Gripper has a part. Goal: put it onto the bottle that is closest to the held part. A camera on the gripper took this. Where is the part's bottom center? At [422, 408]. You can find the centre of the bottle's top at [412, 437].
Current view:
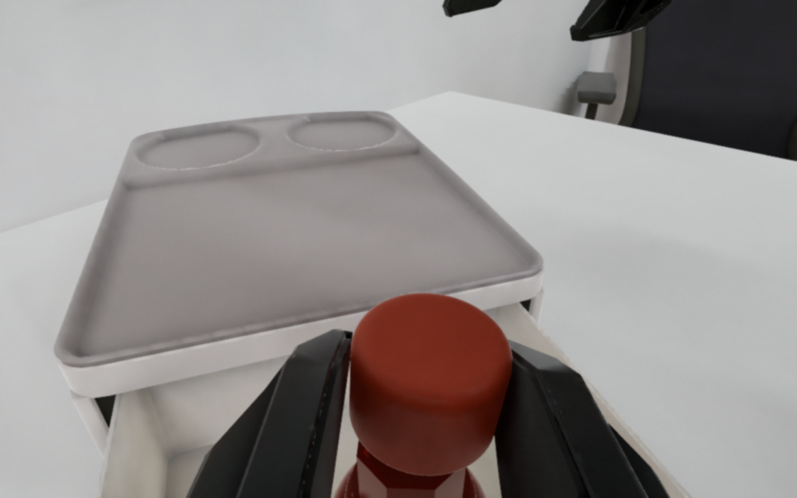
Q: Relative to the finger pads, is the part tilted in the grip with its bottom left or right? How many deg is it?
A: 0 degrees

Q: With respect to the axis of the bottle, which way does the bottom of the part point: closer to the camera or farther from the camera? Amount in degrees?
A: 0 degrees

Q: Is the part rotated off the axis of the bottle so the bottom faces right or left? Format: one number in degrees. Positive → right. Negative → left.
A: -4

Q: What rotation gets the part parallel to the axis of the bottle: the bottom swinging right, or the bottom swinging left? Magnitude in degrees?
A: Right, 4 degrees
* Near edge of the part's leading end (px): [420, 476]
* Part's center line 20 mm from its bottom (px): [433, 338]
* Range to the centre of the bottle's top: 11.4 cm
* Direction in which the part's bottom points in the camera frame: [-0.07, 0.84, 0.54]

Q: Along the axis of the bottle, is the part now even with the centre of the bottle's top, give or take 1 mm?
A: No
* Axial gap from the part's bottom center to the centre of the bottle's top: 9.8 mm
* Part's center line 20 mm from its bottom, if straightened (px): [425, 337]
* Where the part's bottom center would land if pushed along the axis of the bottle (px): [421, 438]
